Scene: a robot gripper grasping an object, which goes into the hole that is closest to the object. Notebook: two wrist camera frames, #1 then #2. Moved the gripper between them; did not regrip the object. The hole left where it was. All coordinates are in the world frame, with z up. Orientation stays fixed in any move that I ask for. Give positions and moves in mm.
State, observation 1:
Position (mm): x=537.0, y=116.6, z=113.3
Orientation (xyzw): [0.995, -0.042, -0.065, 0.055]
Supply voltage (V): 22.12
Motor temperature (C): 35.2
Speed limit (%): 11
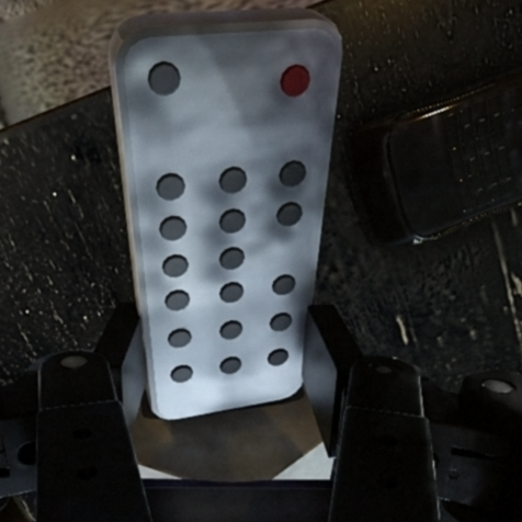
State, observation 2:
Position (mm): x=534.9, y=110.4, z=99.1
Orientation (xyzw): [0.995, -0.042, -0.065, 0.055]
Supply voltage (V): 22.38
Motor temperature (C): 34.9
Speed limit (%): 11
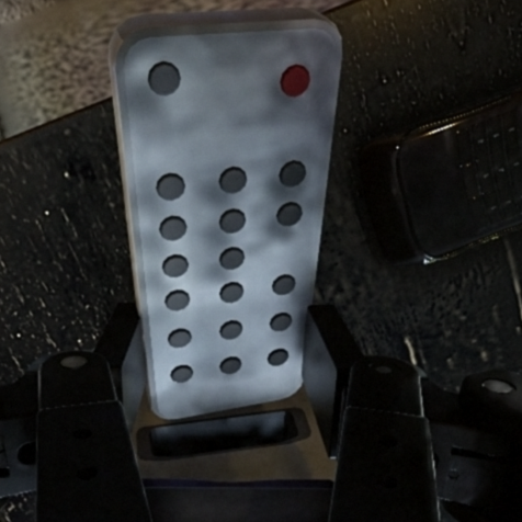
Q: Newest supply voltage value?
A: 22.38 V
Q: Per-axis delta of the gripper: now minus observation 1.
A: x=-2.1, y=-6.2, z=-14.2
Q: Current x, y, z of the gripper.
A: x=534.9, y=110.4, z=99.1
